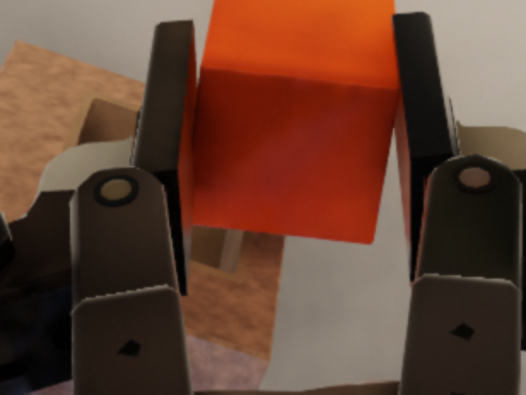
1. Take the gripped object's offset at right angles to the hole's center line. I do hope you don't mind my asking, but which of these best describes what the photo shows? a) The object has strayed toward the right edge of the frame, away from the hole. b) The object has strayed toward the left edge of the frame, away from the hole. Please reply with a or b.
a
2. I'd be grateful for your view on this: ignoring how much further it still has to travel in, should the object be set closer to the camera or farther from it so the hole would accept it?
farther
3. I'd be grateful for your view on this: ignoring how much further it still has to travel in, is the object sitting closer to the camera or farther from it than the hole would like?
closer
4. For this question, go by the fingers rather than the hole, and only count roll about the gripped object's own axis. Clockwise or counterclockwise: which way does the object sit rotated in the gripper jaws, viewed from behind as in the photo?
Clockwise
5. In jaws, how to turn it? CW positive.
-2.8°
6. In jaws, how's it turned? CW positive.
+2.8°
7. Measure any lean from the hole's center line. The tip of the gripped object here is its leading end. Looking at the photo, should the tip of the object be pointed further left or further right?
It should be pointed further left.
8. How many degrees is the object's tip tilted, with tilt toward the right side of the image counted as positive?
12.4°
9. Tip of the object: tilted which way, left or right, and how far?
12.4° to the right
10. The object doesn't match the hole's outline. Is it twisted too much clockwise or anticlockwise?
anticlockwise
